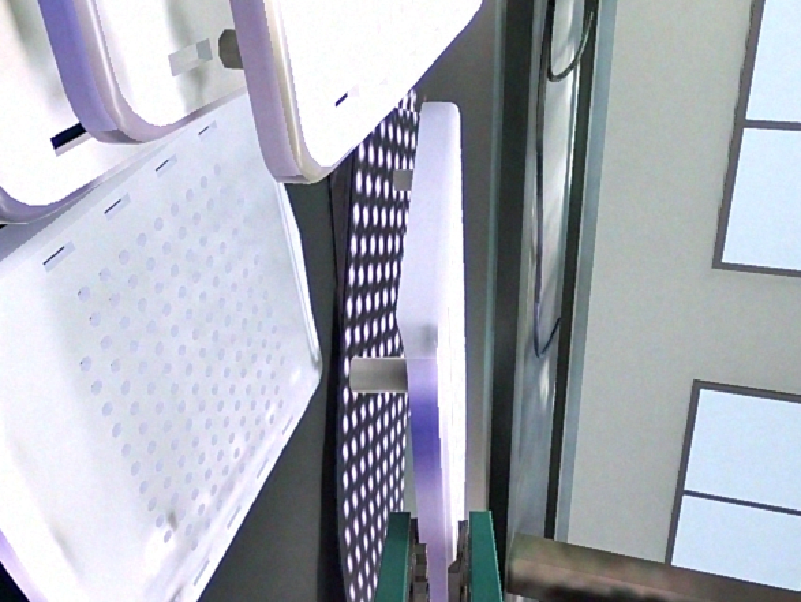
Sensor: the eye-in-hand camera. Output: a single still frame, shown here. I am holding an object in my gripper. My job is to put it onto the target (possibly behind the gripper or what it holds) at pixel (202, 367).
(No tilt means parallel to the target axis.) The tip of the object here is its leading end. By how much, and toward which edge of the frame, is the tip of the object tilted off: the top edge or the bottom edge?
9° toward the bottom edge
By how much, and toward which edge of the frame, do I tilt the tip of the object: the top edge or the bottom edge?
9° toward the top edge
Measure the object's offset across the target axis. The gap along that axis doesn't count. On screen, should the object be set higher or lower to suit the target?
lower
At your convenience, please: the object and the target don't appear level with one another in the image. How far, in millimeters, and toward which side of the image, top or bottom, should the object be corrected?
Toward the bottom, 2.2 mm
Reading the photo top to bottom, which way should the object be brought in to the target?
Toward the bottom
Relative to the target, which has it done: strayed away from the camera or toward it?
away
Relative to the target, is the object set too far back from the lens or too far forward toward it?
Too far back from the lens, 16.6 mm.
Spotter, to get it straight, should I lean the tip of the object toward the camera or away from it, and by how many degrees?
Away from the camera, 10°
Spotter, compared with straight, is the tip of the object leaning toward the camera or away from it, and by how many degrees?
Toward the camera, 10°
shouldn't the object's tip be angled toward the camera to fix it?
no
